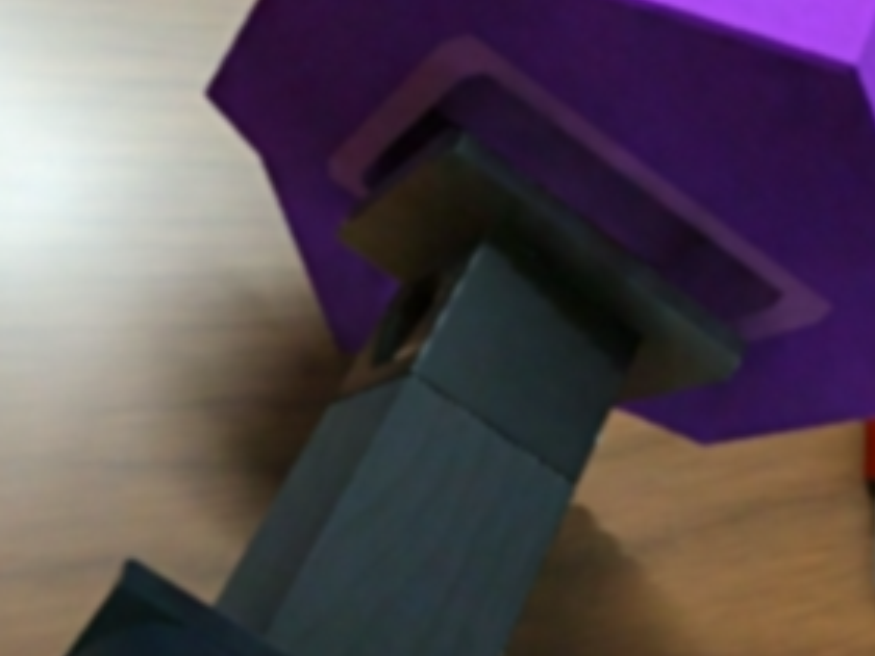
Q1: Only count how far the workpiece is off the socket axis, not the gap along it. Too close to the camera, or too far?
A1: Too far.

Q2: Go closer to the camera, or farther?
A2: Closer.

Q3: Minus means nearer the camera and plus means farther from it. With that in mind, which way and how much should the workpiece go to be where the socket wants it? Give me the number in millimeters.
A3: -5.0 mm
